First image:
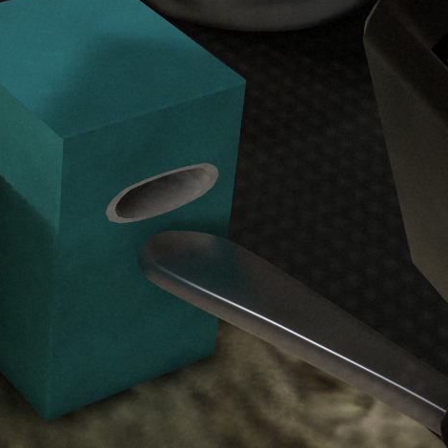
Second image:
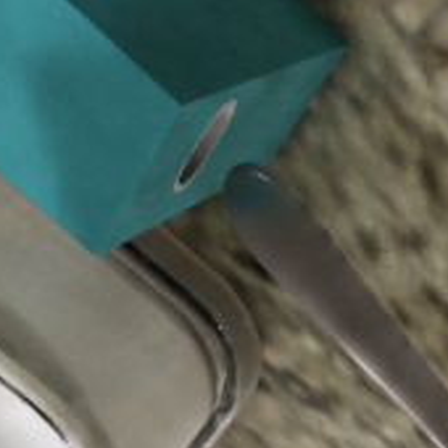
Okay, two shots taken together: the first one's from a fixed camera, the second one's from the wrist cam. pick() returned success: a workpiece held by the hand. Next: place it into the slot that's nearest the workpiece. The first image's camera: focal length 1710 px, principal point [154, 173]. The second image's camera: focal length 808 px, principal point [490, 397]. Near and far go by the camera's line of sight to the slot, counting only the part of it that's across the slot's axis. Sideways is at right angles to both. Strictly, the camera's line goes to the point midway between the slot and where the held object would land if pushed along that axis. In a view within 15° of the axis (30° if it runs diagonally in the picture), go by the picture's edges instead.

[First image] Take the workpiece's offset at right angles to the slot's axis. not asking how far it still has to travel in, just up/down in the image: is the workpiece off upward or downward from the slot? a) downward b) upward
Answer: a
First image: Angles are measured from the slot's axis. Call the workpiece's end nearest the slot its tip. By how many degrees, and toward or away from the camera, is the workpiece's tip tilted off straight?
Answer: 9 degrees, away from the camera.
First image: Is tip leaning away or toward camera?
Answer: away
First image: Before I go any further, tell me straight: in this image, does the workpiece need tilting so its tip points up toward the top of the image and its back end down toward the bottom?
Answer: Yes
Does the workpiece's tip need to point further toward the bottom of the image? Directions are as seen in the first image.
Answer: No
